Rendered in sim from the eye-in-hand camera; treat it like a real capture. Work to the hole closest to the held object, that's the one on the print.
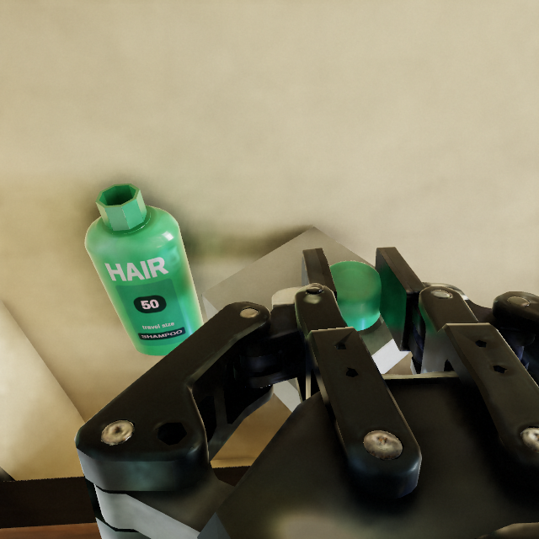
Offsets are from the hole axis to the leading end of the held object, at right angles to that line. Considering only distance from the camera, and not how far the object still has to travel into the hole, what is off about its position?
It is too close to the camera
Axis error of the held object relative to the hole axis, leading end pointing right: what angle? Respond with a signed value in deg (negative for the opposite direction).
0.1
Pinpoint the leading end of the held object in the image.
(349, 308)
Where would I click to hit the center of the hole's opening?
(353, 311)
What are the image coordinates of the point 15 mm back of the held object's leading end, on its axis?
(351, 280)
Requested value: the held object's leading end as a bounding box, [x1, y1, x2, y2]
[318, 286, 380, 331]
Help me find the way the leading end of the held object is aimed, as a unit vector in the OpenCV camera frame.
[0.07, 0.73, 0.68]
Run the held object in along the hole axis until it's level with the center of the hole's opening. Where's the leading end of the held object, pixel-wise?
(348, 319)
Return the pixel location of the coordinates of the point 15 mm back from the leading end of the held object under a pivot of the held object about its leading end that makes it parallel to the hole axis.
(351, 280)
